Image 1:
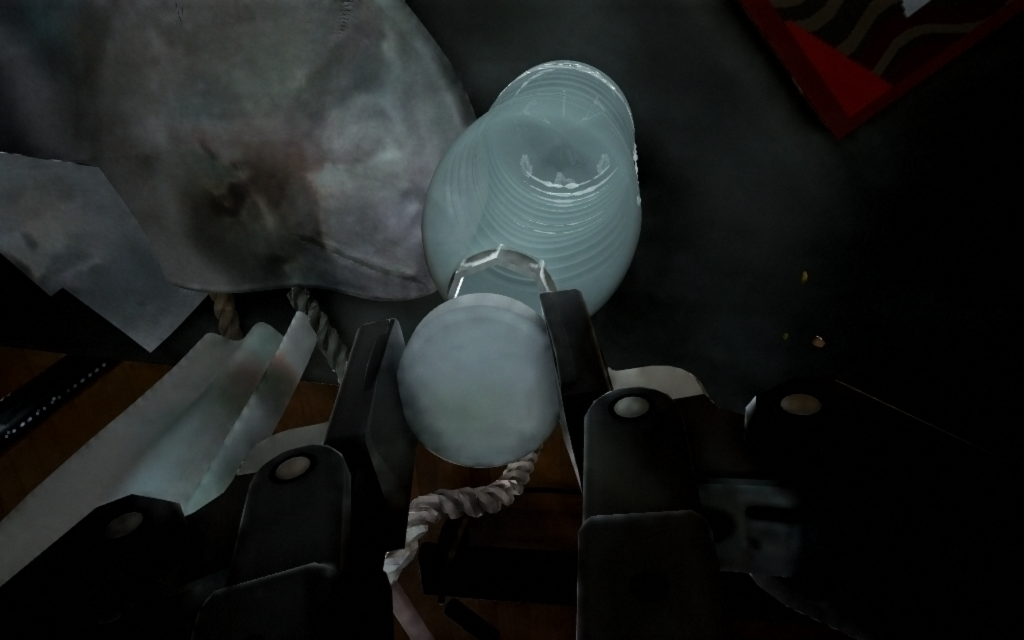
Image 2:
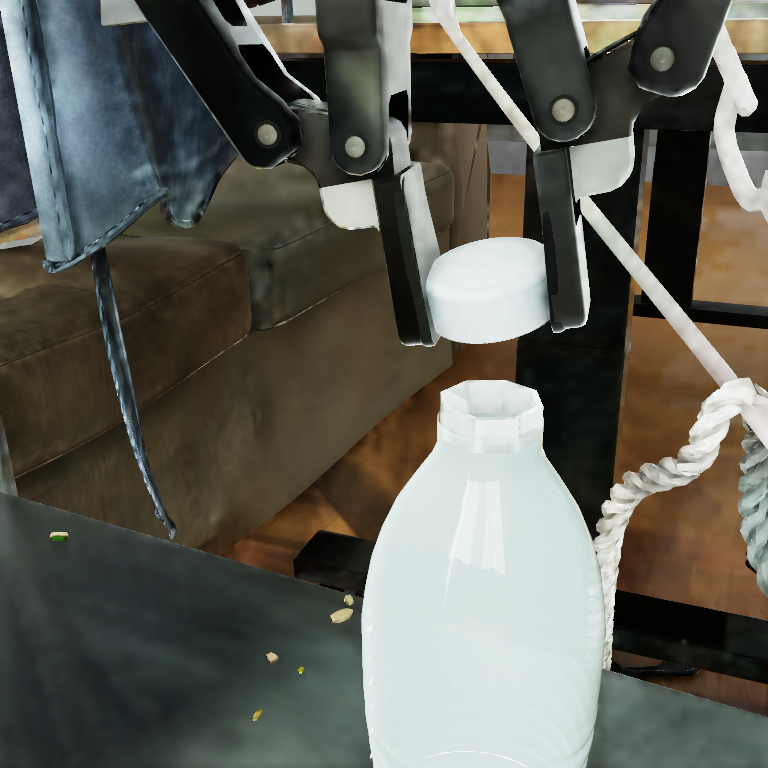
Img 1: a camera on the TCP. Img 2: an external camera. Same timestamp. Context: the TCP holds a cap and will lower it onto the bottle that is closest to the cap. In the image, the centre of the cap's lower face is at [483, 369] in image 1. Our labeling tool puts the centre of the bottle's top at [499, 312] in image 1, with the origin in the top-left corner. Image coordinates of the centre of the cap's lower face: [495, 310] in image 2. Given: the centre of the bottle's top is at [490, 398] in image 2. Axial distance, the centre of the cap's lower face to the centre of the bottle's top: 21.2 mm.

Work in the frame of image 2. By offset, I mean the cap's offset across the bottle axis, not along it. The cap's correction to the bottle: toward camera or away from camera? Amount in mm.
Toward camera, 1.6 mm.
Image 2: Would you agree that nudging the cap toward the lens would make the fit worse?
No
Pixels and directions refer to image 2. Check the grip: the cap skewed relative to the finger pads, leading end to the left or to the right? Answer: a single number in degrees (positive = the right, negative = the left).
0
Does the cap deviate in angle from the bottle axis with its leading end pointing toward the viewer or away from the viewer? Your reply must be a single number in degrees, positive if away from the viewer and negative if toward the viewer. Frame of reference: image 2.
10
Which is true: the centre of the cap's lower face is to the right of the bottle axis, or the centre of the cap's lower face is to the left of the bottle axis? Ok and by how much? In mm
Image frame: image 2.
0.4 mm right
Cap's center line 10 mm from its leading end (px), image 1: [481, 387]
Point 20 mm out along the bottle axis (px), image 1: [483, 359]
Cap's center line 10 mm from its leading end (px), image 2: [487, 271]
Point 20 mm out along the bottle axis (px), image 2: [493, 317]
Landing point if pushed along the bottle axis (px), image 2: [492, 396]
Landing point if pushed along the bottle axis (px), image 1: [500, 319]
